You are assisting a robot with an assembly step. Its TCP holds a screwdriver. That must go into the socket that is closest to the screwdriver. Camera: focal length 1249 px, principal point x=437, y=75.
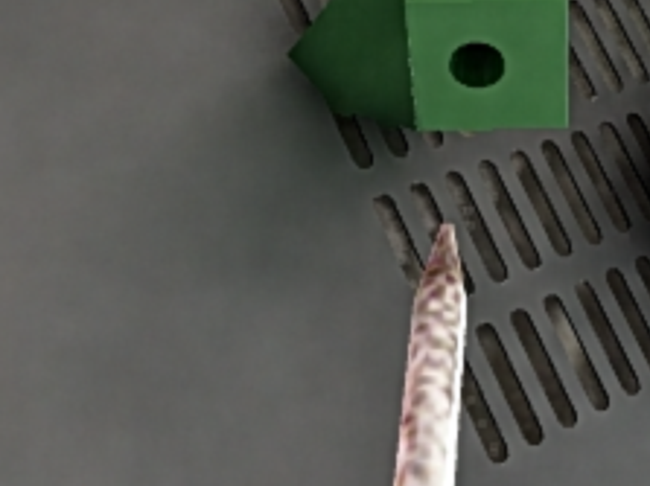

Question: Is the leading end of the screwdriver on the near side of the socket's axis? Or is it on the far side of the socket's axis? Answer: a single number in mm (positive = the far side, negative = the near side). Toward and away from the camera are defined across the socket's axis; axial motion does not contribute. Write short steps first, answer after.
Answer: Leading end at x=447, y=226, socket at x=477, y=65
Gap along the axis ≈ 26.7 mm
Pushed straight in, it lands at x=460, y=67
Its miss has a component of 3.2 px to the far side
Scale that way ≈ 7.15 px/mm
Offset = 3.2 / 7.15 = 0.4 mm
Answer: +0.4
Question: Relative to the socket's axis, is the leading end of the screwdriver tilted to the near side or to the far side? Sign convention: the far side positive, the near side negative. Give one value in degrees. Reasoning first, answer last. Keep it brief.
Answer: If it were straight, the screwdriver would be seen about 43° from end-on
It's seen about 49° from end-on
Its tail end leans 49 - 43 = 6° to the far side, so its leading end points to the near side
Answer: -6
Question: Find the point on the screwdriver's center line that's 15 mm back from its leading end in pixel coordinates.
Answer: x=435, y=356
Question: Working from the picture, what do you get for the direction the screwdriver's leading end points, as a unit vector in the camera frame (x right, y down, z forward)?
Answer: [0.08, -0.67, 0.74]
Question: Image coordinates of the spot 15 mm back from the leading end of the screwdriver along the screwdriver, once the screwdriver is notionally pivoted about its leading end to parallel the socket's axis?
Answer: x=437, y=344
